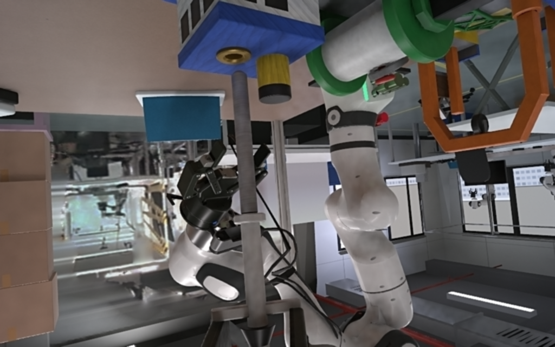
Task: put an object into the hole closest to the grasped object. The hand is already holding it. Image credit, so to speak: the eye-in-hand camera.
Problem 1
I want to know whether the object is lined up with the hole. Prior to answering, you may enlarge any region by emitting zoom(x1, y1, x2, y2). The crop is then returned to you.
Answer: zoom(180, 30, 280, 130)
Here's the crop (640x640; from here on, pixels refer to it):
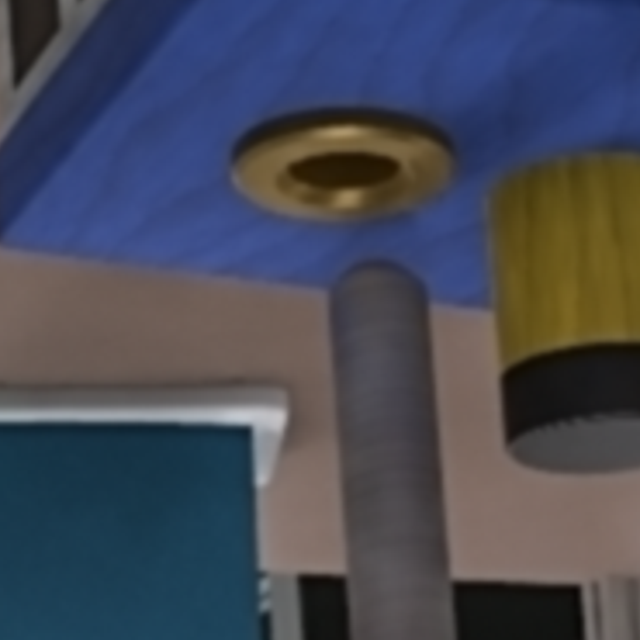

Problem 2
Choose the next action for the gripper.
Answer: Swing the object's back end 7° to the far side, pivoting on its leading end. Shift the object 1.8 mm left and 7.6 mm to the near side. Then slide it straight in.

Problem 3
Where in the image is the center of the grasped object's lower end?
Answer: (376, 272)

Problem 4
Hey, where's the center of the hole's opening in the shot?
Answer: (345, 180)

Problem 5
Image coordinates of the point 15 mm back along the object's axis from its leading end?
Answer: (389, 449)

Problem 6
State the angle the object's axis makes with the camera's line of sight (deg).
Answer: 63

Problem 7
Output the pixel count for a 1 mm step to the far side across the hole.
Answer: 5.2

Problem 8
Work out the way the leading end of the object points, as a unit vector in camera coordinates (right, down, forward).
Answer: [-0.09, -0.98, 0.18]

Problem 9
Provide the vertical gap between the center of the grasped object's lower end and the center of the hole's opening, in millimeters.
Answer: 4.5

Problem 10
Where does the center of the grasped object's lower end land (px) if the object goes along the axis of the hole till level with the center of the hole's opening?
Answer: (371, 217)
